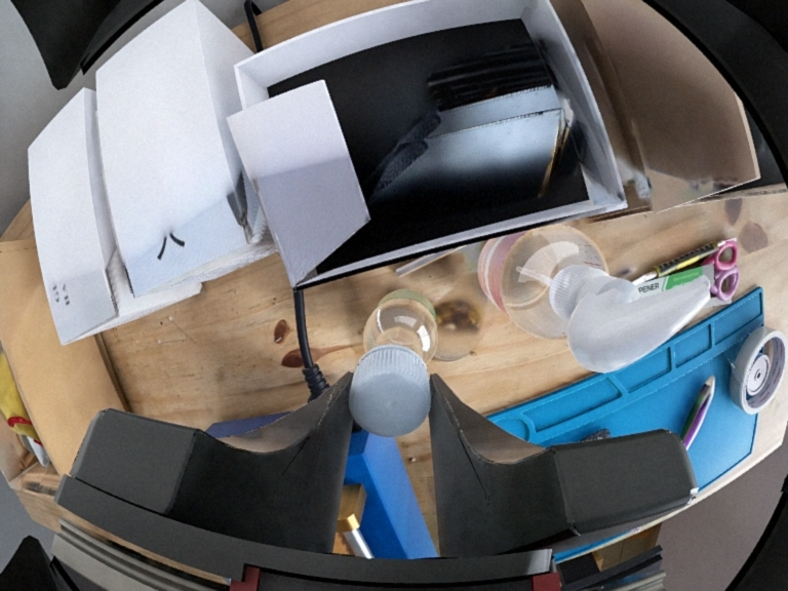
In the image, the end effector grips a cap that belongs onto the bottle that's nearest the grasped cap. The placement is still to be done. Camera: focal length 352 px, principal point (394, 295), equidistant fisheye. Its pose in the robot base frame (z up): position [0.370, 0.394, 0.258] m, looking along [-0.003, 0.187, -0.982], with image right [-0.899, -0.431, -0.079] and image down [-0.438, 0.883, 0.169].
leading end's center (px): (391, 378)
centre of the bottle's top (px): (394, 363)
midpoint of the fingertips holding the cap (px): (391, 369)
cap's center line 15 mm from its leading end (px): (390, 395)
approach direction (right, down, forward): [0.08, -0.17, 0.98]
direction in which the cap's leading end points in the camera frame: [0.02, -0.24, 0.97]
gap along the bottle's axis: 18.0 mm
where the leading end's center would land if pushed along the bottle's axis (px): (394, 363)
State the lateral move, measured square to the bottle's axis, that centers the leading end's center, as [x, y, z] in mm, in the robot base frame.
[0.1, 0.0, 0.0]
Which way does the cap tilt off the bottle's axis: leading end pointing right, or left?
left
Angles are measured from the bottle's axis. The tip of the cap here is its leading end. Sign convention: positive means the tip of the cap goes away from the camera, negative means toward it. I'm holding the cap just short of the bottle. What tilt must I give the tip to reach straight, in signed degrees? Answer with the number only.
4
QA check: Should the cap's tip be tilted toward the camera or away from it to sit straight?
The tip should be tilted 4° away from the camera.
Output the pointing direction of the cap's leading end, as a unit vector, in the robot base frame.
[0.08, -0.04, -1.00]
